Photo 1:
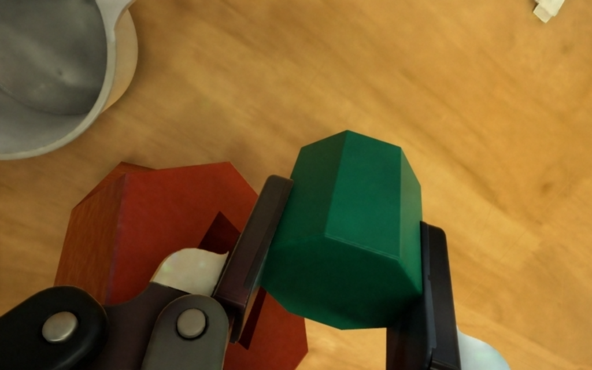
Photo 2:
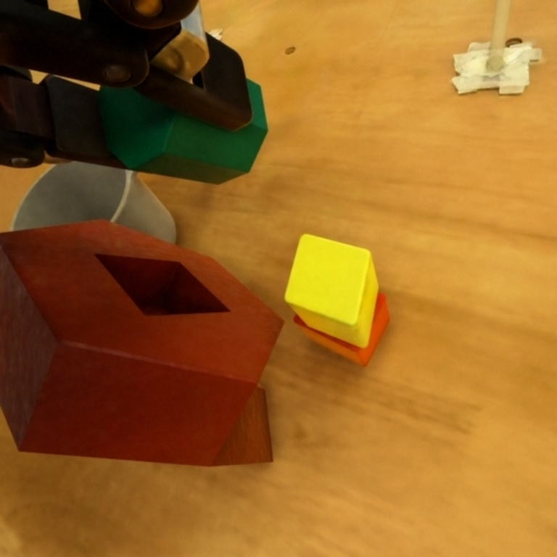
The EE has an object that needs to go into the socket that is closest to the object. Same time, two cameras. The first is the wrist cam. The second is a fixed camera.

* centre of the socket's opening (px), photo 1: [232, 276]
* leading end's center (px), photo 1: [289, 241]
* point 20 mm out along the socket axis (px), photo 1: [272, 262]
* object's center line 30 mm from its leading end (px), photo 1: [384, 220]
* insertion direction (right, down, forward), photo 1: [-0.80, 0.37, 0.47]
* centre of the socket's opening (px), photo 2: [165, 283]
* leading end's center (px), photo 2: [167, 167]
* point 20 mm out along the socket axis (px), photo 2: [185, 237]
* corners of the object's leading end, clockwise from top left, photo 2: [101, 144], [192, 164], [221, 187], [132, 172]
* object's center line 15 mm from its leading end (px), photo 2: [182, 126]
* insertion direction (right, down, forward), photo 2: [-0.46, 0.84, 0.29]
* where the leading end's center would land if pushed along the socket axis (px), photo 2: [128, 264]
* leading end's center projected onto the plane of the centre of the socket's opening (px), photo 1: [201, 273]
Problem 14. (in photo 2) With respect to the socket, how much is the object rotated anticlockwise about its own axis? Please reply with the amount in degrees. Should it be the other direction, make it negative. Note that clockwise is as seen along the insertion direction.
5
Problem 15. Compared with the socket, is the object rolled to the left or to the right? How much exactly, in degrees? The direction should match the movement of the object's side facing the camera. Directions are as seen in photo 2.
right, 5°
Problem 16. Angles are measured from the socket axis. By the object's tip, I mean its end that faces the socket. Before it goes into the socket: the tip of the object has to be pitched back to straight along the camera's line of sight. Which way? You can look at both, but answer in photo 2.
Toward the lens
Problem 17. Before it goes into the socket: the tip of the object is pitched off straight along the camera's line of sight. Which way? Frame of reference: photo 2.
Away from the lens
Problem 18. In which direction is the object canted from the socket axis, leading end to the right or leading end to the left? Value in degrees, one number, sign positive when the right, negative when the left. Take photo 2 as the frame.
1
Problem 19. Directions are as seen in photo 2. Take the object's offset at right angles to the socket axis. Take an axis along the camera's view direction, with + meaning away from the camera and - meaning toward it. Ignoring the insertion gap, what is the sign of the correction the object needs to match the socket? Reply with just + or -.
-
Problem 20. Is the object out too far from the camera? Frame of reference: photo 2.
Yes
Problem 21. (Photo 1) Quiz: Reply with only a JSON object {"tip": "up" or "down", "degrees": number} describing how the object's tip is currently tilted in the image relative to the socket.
{"tip": "up", "degrees": 7}
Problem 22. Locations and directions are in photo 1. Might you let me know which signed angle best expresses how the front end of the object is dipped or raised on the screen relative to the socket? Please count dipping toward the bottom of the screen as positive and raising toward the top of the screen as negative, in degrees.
-7°
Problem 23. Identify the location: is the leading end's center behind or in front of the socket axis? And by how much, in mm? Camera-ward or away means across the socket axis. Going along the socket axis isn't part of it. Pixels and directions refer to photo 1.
in front, 15 mm
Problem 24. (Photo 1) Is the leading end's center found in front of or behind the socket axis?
in front
